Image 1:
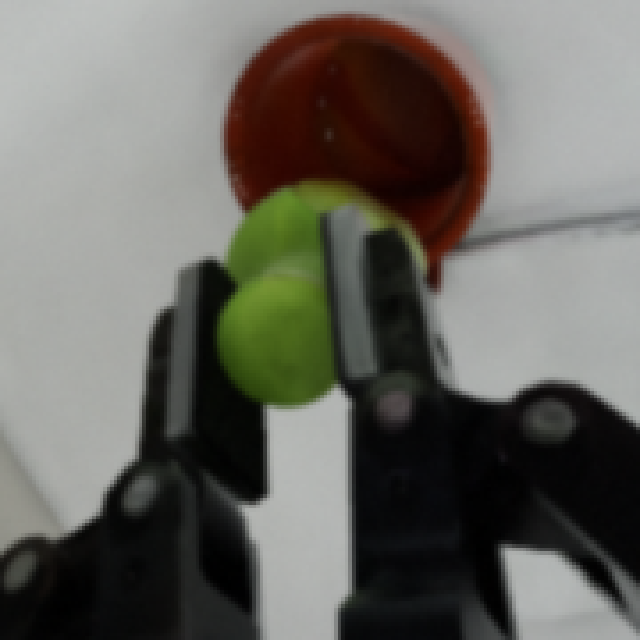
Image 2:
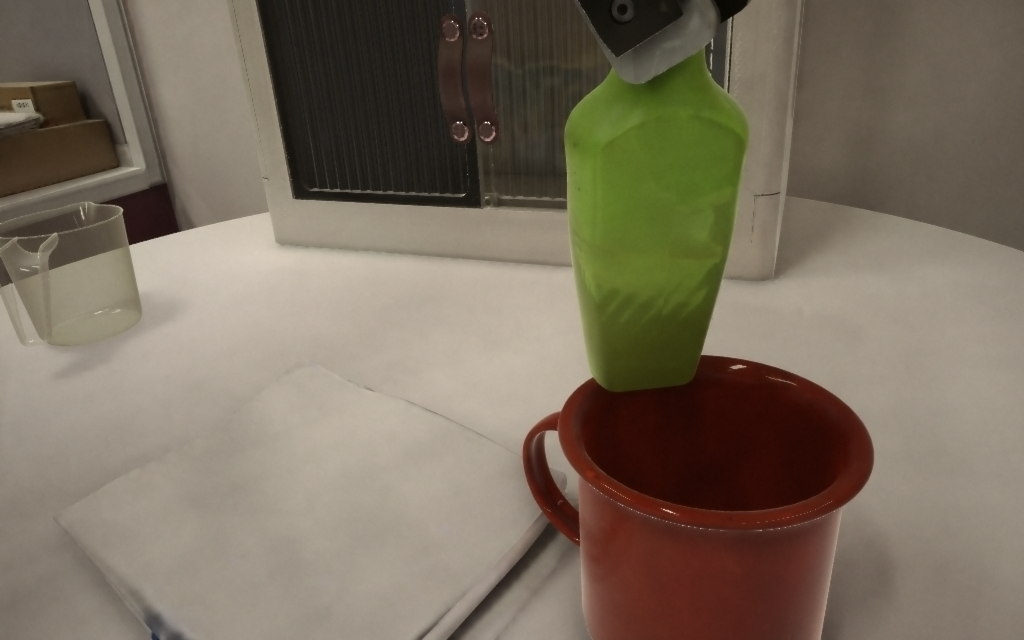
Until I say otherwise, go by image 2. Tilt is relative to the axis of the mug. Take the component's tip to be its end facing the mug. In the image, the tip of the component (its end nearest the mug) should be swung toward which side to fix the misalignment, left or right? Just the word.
right
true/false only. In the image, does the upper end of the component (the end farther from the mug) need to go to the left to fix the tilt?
true
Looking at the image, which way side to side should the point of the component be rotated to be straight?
Right
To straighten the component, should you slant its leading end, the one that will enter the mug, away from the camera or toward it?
toward
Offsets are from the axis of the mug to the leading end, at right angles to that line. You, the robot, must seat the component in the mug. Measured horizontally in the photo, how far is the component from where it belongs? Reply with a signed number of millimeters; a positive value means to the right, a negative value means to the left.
-20.6 mm
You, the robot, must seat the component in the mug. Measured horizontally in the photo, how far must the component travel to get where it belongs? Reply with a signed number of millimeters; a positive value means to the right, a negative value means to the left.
+20.6 mm
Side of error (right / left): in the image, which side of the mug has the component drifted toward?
Left
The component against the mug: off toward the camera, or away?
away
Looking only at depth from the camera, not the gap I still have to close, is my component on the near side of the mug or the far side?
It's on the far side.
